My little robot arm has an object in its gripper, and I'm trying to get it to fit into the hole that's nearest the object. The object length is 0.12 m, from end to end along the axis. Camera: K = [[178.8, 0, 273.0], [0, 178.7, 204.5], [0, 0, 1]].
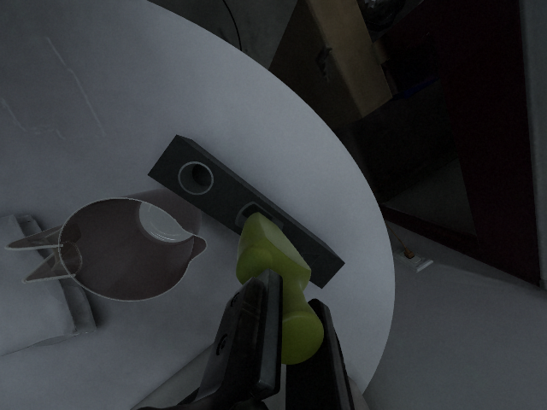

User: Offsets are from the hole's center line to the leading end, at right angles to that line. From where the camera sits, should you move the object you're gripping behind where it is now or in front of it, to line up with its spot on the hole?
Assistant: In front

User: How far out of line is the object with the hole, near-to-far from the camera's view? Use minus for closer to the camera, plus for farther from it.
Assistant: +3.7 mm

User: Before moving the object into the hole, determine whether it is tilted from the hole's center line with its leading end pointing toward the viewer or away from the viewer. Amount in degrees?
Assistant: away, 3°

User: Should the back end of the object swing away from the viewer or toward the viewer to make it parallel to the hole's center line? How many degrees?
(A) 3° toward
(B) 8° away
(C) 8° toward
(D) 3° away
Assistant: D

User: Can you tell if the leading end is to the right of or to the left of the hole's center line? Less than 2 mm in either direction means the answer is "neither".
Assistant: neither

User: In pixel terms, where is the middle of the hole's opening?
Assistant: (259, 223)

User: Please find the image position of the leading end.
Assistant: (261, 227)

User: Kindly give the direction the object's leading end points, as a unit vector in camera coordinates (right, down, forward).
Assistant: [-0.17, -0.20, 0.96]

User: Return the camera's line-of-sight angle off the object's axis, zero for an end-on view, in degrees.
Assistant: 20°

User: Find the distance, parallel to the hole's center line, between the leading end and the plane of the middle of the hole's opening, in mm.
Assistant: Hard to tell from this far: probably 0 to 16 mm. A closer look would help.

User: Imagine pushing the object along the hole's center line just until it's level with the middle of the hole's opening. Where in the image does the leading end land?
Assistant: (260, 227)

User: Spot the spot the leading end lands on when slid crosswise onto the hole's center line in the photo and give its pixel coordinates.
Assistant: (260, 224)
